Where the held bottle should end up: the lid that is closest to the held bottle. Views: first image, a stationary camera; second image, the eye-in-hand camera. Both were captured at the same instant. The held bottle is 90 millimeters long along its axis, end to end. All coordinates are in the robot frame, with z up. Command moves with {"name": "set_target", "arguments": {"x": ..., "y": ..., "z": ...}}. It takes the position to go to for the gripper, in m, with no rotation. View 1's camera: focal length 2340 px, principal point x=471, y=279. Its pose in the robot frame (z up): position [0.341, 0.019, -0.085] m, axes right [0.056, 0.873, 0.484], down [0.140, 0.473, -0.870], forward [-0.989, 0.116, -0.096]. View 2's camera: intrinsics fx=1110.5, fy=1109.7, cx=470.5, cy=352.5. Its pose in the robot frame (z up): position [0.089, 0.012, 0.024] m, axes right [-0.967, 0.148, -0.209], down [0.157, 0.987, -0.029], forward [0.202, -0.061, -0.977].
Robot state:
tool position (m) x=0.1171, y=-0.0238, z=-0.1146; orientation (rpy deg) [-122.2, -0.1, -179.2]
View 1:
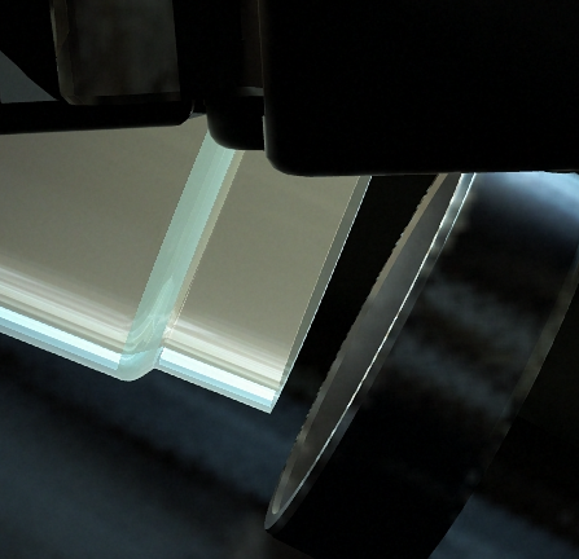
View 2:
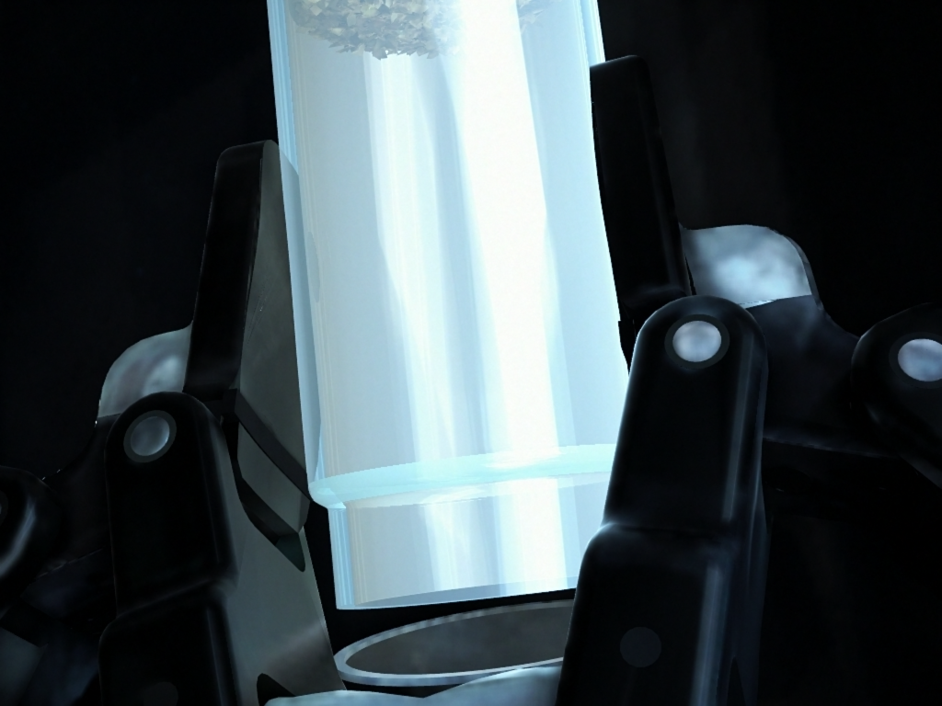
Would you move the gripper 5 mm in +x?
{"name": "set_target", "arguments": {"x": 0.1221, "y": -0.0238, "z": -0.1146}}

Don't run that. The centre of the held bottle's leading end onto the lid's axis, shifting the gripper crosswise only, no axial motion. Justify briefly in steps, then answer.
Now at x=0.1171, y=-0.0238, z=-0.1146
Move by x=0.0015, y=0.0000, z=-0.0071
x: 0.1171 + 0.0015 = 0.1186
y: -0.0238 + 0.0000 = -0.0238
z: -0.1146 - 0.0071 = -0.1217
Answer: {"name": "set_target", "arguments": {"x": 0.1186, "y": -0.0238, "z": -0.1217}}
